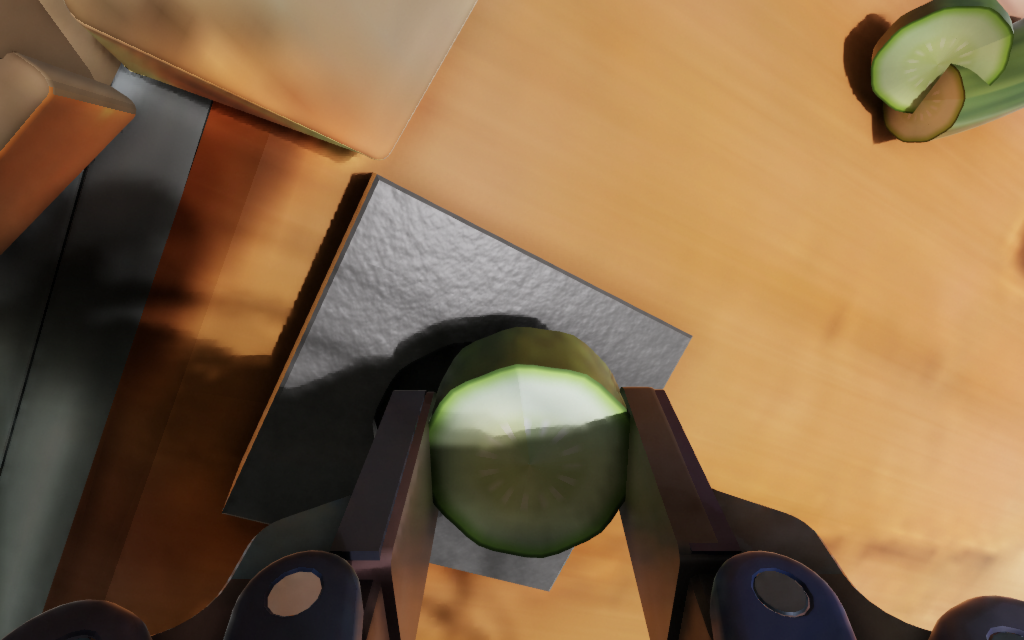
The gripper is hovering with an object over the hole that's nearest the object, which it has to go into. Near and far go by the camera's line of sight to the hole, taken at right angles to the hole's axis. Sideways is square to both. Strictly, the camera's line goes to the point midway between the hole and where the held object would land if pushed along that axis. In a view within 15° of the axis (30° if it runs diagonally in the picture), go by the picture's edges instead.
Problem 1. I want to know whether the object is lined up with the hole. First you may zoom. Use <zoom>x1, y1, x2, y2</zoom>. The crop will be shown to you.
<zoom>330, 150, 750, 570</zoom>
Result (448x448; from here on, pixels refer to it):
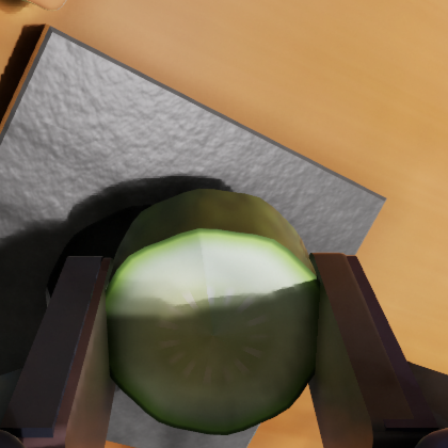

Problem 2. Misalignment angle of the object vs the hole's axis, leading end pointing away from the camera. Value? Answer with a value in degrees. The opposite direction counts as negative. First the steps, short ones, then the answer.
Leading end at [210, 278]
10 mm back along its center line: [212, 304]
If it were straight, that would be at [228, 303]
The difference has a component of 6.2 px nearer to the camera
At about 5.0 px/mm, that's 6.2 / 5.0 = 1.2 mm
Its back end leans asin(1.2 / 10) = 7° that way, so its leading end points further from the camera
Final answer: 7

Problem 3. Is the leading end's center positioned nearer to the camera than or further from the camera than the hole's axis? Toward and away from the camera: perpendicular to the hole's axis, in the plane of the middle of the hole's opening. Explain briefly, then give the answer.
Leading end at [210, 278], hole at [148, 295]
Gap along the axis ≈ 11.8 mm
Pushed straight in, it lands at [193, 254]
Its miss has a component of 13.3 px nearer to the camera
Scale that way ≈ 4.3 px/mm
Offset = 13.3 / 4.3 = 3.1 mm
Final answer: nearer

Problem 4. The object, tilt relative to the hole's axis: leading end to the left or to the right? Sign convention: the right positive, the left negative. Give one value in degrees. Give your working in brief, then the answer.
Leading end at [210, 278]
10 mm back along its center line: [212, 304]
If it were straight, that would be at [228, 303]
The difference has a component of 14.8 px to the left
At about 5.88 px/mm, that's 14.8 / 5.88 = 2.5 mm
Its back end leans asin(2.5 / 10) = 14° that way, so its leading end points to the right
Final answer: 14

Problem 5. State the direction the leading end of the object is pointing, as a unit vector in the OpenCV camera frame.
[0.01, -0.28, 0.96]

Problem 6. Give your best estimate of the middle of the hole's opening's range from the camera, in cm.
12.0 cm

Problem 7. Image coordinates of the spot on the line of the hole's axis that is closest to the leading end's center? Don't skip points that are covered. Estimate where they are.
[160, 324]
